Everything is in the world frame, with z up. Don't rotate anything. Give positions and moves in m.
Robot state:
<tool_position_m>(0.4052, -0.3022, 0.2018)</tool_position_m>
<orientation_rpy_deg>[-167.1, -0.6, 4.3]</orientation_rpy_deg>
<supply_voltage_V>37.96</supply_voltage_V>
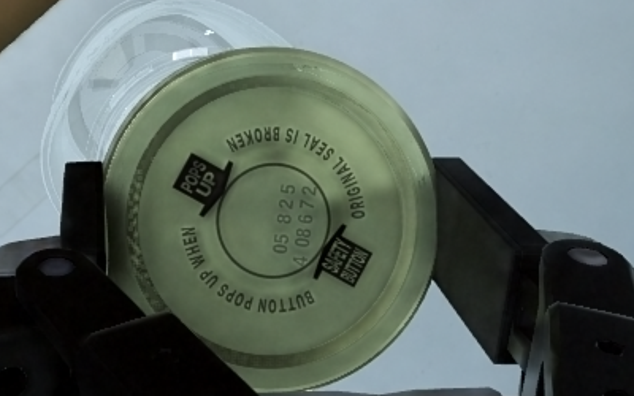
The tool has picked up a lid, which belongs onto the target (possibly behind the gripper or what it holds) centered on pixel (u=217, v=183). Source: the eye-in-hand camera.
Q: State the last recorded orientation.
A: [-167.1, -0.6, 4.3]
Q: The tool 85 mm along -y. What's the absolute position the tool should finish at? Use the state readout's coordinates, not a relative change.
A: (0.4052, -0.3872, 0.2018)
